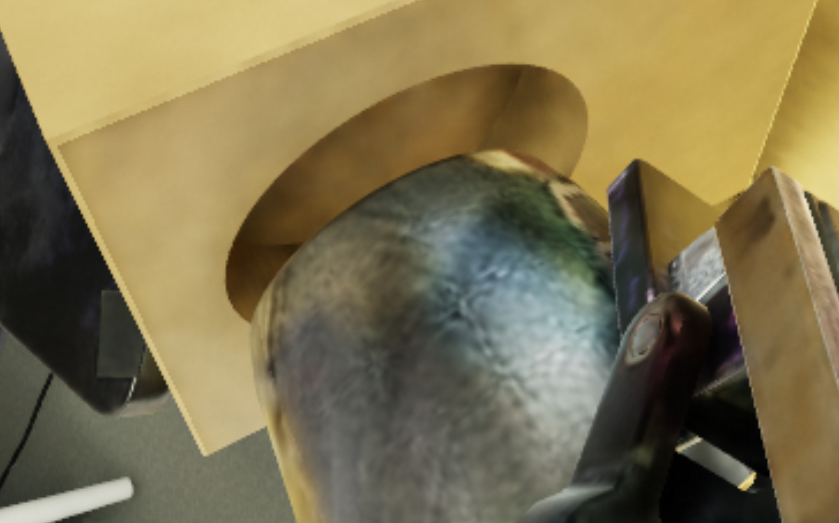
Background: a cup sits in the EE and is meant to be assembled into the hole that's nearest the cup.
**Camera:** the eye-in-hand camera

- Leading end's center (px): (401, 260)
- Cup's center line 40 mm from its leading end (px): (532, 465)
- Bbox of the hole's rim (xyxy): [226, 63, 587, 335]
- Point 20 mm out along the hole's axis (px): (473, 304)
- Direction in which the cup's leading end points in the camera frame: [-0.51, -0.72, 0.48]
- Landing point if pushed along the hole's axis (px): (386, 233)
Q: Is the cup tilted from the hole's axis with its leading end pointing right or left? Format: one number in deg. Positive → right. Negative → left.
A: -2.1
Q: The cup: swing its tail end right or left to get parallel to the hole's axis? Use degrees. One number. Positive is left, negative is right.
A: +2.1
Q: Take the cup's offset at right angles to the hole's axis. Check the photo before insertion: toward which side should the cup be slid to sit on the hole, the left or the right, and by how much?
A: The right, 6.3 mm
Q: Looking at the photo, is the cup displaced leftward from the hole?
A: Yes
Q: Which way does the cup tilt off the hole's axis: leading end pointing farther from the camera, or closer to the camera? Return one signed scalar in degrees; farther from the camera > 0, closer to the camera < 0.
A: -2.8
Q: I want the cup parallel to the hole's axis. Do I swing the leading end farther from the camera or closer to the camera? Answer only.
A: Farther
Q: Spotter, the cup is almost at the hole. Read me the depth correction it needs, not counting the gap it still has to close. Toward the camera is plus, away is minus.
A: +1.5 mm
